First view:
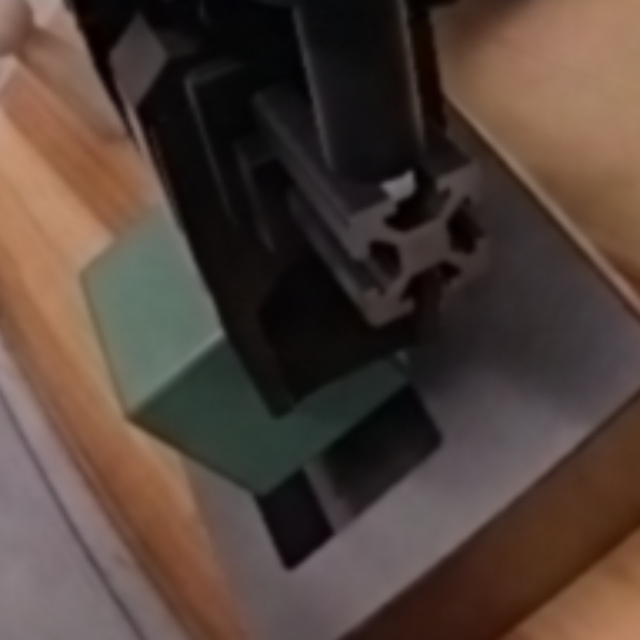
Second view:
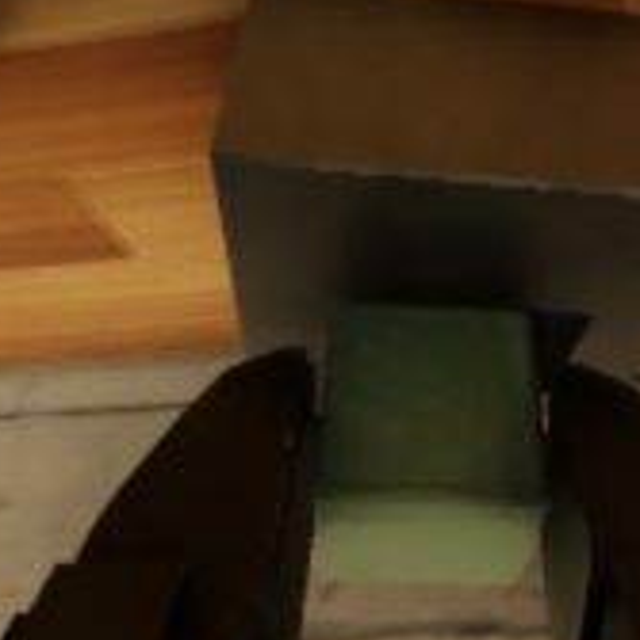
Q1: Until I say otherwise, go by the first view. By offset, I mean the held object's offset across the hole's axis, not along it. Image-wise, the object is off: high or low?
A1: High

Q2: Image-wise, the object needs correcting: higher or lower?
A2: Lower

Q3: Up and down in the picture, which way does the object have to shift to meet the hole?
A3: Down

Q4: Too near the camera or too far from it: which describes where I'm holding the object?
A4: Too far from it.

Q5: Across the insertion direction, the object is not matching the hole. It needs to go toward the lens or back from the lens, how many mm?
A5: Toward the lens, 6.5 mm.

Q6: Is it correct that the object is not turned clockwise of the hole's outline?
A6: Yes

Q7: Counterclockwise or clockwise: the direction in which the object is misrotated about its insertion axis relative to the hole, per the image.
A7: counterclockwise

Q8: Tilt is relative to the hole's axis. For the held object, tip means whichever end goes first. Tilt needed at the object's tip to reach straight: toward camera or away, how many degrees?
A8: Toward, 3.9°

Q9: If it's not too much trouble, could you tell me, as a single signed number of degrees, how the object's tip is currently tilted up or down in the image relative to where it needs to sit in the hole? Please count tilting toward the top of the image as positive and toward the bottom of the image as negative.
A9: -7.7°
